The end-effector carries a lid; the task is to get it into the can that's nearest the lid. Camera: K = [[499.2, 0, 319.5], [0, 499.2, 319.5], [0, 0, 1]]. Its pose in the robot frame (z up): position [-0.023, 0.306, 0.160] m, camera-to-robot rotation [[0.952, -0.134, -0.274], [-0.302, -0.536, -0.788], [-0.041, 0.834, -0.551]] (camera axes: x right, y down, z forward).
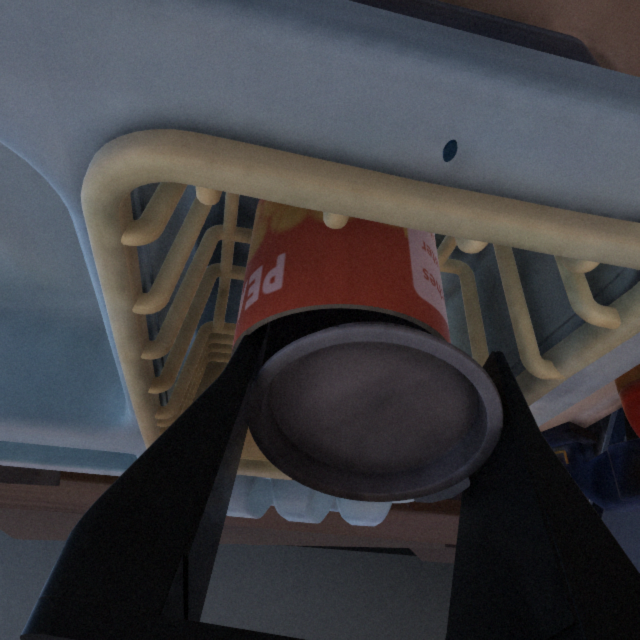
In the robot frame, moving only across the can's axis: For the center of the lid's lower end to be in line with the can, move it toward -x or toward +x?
-x
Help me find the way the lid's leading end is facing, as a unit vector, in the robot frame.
[-0.05, -0.34, -0.94]
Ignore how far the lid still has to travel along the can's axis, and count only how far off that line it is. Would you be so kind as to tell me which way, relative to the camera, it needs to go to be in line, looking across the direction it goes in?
Toward the camera
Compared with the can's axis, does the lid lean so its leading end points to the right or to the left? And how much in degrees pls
right, 2°
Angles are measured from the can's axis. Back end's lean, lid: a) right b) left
b
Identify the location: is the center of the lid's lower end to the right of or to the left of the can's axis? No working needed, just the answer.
right
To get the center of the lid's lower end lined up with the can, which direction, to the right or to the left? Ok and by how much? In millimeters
left, 9 mm
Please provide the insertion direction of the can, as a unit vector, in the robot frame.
[0.00, 0.00, -1.00]
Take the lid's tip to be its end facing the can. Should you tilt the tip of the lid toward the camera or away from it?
toward
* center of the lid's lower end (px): (371, 404)
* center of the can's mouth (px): (341, 366)
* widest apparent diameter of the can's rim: 210 px
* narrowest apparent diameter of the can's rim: 100 px
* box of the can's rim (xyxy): [236, 308, 446, 408]
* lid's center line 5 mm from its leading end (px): (371, 418)
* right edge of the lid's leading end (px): (479, 409)
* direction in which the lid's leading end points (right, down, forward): [0.10, -0.60, 0.80]
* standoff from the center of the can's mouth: 11 mm
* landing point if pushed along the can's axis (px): (371, 370)
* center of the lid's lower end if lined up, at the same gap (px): (340, 401)
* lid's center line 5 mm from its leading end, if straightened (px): (371, 422)
